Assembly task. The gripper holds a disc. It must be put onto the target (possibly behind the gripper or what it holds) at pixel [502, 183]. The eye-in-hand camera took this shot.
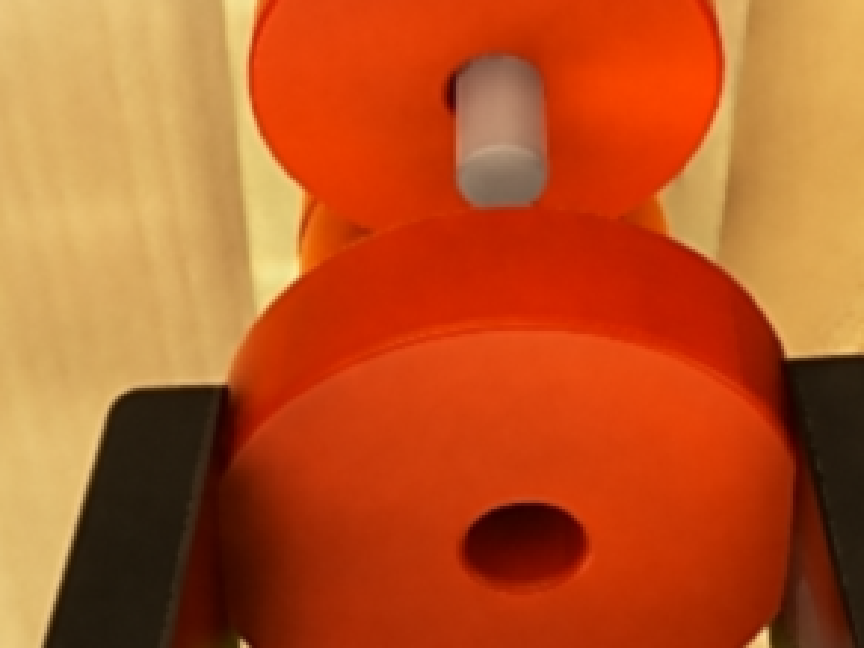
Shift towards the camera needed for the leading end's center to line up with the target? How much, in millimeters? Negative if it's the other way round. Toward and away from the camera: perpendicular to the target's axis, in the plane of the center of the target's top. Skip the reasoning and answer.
2.1

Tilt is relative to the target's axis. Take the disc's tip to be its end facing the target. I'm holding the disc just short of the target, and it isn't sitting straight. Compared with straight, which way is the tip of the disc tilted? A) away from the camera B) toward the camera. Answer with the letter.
A
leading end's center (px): [511, 421]
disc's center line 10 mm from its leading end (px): [513, 545]
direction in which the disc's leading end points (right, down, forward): [-0.09, -0.52, 0.85]
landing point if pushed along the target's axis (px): [506, 202]
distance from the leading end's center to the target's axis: 2.1 mm
